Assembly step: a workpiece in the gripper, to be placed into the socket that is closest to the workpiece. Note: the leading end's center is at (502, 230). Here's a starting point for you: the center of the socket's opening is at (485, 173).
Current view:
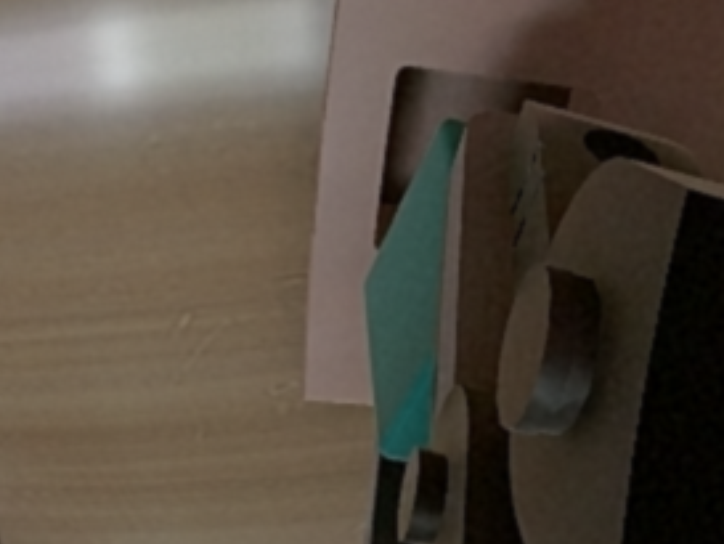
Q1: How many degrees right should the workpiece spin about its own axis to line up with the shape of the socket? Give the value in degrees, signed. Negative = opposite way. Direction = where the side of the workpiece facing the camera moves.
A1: -13
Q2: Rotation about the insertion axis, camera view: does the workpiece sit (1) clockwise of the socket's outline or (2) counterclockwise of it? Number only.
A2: 1
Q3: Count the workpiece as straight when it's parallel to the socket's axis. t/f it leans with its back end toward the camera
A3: false
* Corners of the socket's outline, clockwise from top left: (397, 64), (604, 91), (563, 267), (372, 251)
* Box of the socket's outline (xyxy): [372, 64, 604, 267]
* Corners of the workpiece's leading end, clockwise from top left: (442, 108), (650, 173), (550, 324), (359, 284)
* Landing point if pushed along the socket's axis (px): (485, 174)
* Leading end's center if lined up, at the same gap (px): (502, 229)
